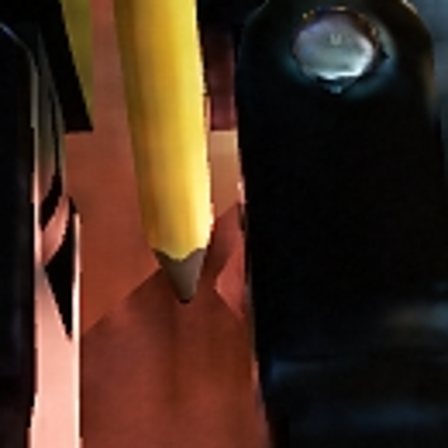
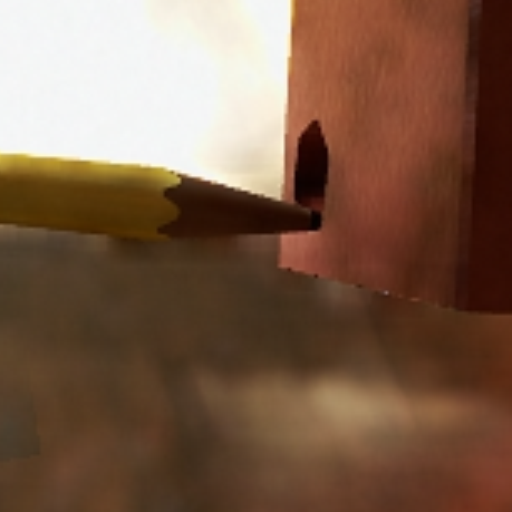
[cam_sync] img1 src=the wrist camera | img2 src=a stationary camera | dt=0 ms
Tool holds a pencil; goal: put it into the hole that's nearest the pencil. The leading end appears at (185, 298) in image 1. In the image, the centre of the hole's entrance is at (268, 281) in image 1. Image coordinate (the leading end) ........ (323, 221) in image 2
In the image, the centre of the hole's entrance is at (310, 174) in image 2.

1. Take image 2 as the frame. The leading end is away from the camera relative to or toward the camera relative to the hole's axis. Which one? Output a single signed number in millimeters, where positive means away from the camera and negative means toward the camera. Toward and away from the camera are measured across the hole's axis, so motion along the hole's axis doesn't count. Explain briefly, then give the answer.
Image 2: leading end at (323, 221), hole at (310, 174)
Image 1: leading end at (185, 298), hole at (268, 281)
Let g be the gap along the axis, d the offset away from image 2's camera, and s the offset downward in image 2
s ≈ 4.8 mm
In image 2 it looks -1.4 mm out along the axis: 0.96 g + 0.3 d - 0.01 s = -1.4
In image 1 it looks -9.6 mm across the axis (right is positive): 0.74 d - 0.67 s = -9.6
Solving: g = 1.3 mm, d = -8.6 mm
So: -8.6
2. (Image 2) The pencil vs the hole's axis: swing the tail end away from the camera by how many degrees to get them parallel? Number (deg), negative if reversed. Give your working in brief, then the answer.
If it were straight, the pencil would be seen about 72° from end-on
It's seen about 70° from end-on
Its tail end leans 72 - 70 = 2° toward the camera, so its leading end points away from the camera
So: 2
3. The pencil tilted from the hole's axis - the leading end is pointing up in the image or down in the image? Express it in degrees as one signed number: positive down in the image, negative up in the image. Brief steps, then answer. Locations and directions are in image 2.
Leading end at (323, 221)
20 mm back along its center line: (124, 200)
If it were straight, that would be at (122, 215)
The difference has a component of 15.3 px up in the image
At about 10.0 px/mm, that's 15.3 / 10.0 = 1.5 mm
Its tail end leans asin(1.5 / 20) = 4° that way, so its leading end points down in the image
So: 4
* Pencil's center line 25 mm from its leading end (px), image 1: (173, 184)
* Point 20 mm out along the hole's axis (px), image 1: (260, 179)
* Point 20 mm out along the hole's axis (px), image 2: (122, 169)
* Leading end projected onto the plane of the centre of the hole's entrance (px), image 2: (335, 222)
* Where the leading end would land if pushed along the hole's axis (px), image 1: (185, 304)
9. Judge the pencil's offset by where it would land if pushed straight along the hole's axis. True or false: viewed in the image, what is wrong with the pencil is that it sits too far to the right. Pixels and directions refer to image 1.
False
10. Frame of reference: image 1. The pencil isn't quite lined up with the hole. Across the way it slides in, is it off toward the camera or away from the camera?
toward
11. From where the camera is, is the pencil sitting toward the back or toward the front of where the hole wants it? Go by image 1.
front
